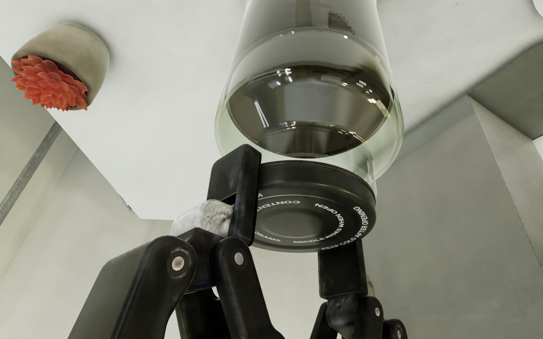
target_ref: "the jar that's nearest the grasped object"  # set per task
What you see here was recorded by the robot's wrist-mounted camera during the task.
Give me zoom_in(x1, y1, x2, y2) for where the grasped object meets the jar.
zoom_in(150, 59, 430, 339)
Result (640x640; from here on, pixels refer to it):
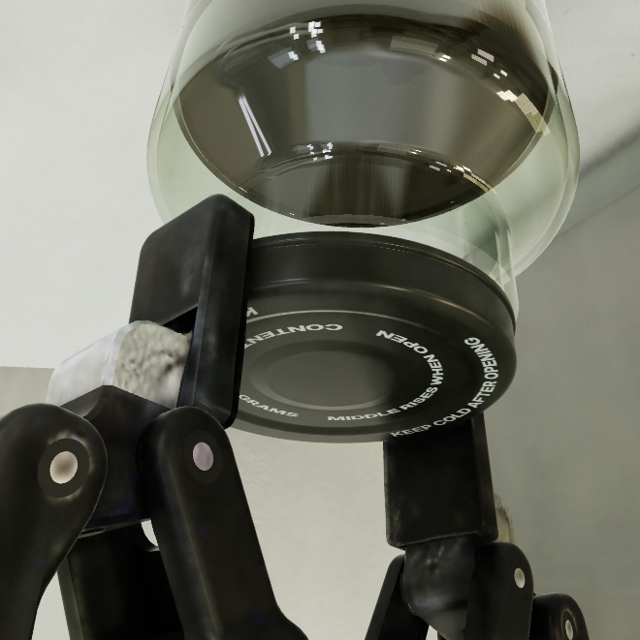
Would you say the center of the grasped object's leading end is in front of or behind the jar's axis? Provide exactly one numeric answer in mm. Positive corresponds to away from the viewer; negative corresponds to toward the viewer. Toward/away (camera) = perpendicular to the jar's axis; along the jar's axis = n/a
2.9
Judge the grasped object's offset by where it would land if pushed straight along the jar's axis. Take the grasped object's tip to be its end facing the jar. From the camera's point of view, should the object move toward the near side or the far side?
Toward the near side.
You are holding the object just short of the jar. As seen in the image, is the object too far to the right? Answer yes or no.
No
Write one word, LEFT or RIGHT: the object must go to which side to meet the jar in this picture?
RIGHT
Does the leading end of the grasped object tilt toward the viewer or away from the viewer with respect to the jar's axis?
toward
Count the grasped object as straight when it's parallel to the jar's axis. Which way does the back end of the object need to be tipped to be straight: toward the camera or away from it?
The back end needs to be tipped toward the camera.
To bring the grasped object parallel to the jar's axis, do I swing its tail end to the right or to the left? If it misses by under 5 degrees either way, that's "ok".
ok
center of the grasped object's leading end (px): [330, 334]
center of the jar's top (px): [352, 317]
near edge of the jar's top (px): [358, 213]
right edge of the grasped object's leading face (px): [510, 337]
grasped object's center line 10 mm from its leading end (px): [329, 382]
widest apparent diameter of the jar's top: 325 px
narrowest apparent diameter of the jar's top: 175 px
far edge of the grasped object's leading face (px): [329, 404]
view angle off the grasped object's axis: 62 degrees
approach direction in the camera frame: [0.09, -0.79, 0.60]
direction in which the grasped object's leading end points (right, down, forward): [0.05, -0.82, 0.57]
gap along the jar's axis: 2.2 mm
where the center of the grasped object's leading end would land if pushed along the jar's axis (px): [330, 324]
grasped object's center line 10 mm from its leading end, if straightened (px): [328, 381]
